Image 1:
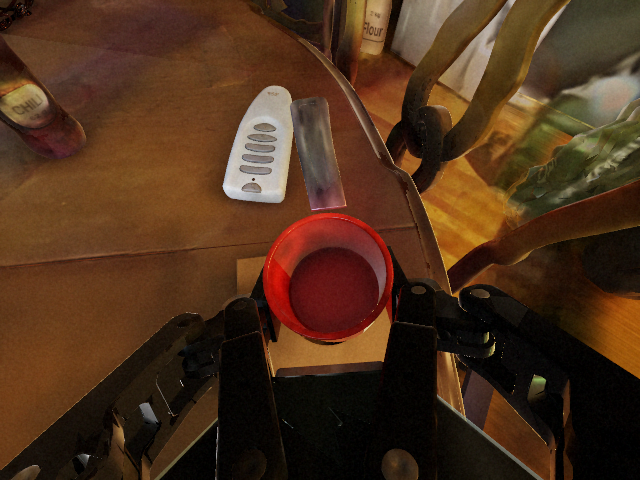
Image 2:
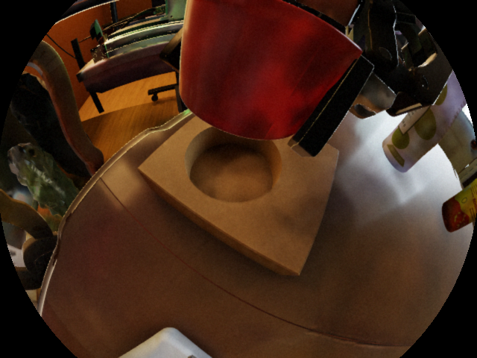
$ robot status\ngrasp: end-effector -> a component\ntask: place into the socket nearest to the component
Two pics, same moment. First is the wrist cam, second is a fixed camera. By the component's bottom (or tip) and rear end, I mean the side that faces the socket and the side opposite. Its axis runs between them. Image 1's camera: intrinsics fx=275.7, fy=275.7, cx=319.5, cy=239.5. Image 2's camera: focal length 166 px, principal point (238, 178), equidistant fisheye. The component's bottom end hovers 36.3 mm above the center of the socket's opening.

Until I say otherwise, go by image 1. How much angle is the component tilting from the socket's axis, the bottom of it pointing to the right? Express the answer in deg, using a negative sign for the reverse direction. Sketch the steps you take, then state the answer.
Bottom at (333, 290)
30 mm back along its center line: (327, 274)
If it were straight, that would be at (339, 269)
The difference has a component of 12.0 px to the left
At about 2.43 px/mm, that's 12.0 / 2.43 = 4.9 mm
Its rear end leans asin(4.9 / 30) = 9° that way, so its bottom points to the right
Answer: 9

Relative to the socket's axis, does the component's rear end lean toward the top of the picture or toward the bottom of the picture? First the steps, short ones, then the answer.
Bottom at (333, 290)
30 mm back along its center line: (327, 274)
If it were straight, that would be at (339, 269)
The difference has a component of 4.5 px toward the bottom of the picture
At about 2.3 px/mm, that's 4.5 / 2.3 = 2.0 mm
Its rear end leans asin(2.0 / 30) = 4° that way, so its bottom points toward the top of the picture
Answer: down

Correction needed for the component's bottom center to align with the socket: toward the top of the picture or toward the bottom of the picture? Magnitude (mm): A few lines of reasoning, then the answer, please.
Bottom at (333, 290), socket at (326, 301)
Gap along the axis ≈ 36.3 mm
Pushed straight in, it lands at (328, 307)
Its miss has a component of 5.6 px toward the bottom of the picture
Scale that way ≈ 1.59 px/mm
Offset = 5.6 / 1.59 = 3.5 mm
Answer: 3.5 mm up
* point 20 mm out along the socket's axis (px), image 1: (329, 292)
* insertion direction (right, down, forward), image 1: [-0.04, 0.45, 0.89]
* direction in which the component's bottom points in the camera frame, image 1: [0.12, 0.39, 0.91]
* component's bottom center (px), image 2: (245, 92)
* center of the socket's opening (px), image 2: (234, 155)
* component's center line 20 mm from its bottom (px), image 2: (263, 45)
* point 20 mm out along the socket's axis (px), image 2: (237, 127)
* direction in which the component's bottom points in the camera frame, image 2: [-0.26, 0.44, 0.86]
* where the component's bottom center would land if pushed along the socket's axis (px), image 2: (237, 151)
